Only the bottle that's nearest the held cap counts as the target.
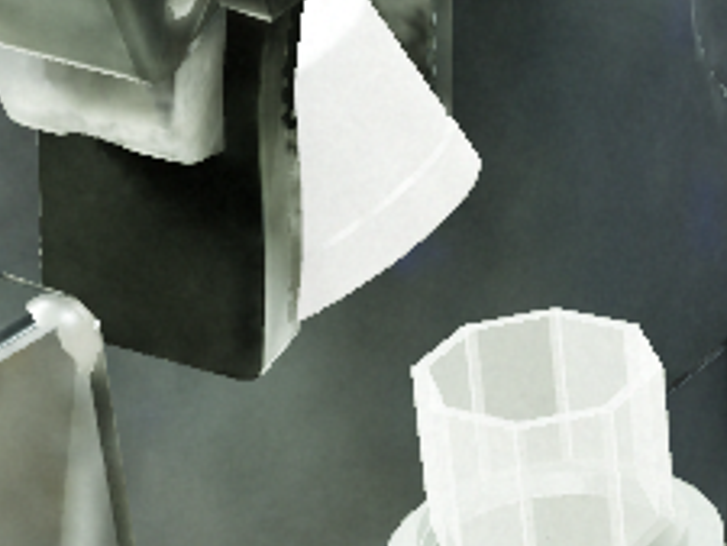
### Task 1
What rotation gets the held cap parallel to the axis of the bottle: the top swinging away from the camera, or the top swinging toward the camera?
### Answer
Toward

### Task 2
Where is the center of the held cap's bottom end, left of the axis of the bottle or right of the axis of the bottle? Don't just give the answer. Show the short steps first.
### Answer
Bottom at (347, 247), bottle at (536, 367)
Gap along the axis ≈ 15.2 mm
Pushed straight on, it lands at (365, 392)
Its miss has a component of 172.2 px left
Scale that way ≈ 10.66 px/mm
Offset = 172.2 / 10.66 = 16.2 mm
Answer: Left

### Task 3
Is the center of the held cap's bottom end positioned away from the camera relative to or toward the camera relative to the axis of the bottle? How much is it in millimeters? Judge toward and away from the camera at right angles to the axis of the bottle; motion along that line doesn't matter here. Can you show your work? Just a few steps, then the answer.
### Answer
Bottom at (347, 247), bottle at (536, 367)
Gap along the axis ≈ 15.2 mm
Pushed straight on, it lands at (365, 392)
Its miss has a component of 4.5 px toward the camera
Scale that way ≈ 5.05 px/mm
Offset = 4.5 / 5.05 = 0.9 mm
Answer: Toward, 0.9 mm
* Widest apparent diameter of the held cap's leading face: 319 px
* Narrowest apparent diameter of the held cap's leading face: 76 px
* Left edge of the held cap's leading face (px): (213, 331)
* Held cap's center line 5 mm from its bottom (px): (317, 203)
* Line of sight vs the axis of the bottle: 62°
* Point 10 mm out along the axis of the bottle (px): (526, 272)
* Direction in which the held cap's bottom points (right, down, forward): [0.52, 0.81, 0.27]
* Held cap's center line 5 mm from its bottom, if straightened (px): (341, 198)
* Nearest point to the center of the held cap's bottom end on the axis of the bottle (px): (521, 223)
